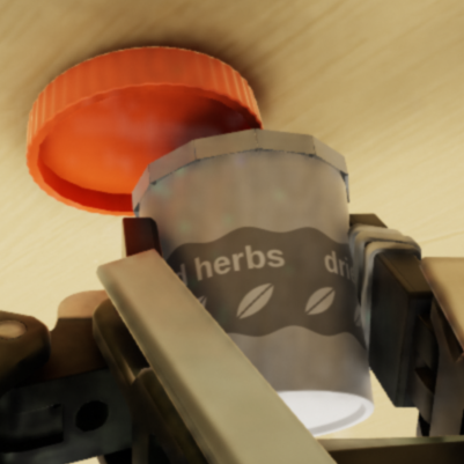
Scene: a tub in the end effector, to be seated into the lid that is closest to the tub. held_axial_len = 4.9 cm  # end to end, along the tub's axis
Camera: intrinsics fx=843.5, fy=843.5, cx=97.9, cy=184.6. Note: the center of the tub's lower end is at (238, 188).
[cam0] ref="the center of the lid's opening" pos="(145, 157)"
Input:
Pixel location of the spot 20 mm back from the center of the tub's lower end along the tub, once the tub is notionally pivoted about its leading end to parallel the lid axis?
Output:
(253, 273)
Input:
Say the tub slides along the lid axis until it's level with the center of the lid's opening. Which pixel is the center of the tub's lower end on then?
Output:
(233, 156)
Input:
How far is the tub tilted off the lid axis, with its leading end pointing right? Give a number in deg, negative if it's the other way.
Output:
1
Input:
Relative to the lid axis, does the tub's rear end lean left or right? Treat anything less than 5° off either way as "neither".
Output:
neither
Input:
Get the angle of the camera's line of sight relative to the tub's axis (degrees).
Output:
61
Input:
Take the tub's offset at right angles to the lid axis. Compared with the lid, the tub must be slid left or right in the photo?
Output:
Left
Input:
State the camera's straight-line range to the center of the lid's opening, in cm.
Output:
18.3 cm
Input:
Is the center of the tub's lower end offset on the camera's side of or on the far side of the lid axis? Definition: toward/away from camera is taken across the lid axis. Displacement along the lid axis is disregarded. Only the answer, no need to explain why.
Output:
far side
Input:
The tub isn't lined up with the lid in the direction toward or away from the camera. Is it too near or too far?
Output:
Too far
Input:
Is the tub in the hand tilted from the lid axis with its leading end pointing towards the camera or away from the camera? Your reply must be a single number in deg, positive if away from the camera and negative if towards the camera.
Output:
-1
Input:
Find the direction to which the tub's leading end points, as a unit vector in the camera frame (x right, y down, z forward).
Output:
[-0.04, -0.86, 0.50]
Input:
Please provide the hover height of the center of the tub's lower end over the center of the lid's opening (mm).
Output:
8.3
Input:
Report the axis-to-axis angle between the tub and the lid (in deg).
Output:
2
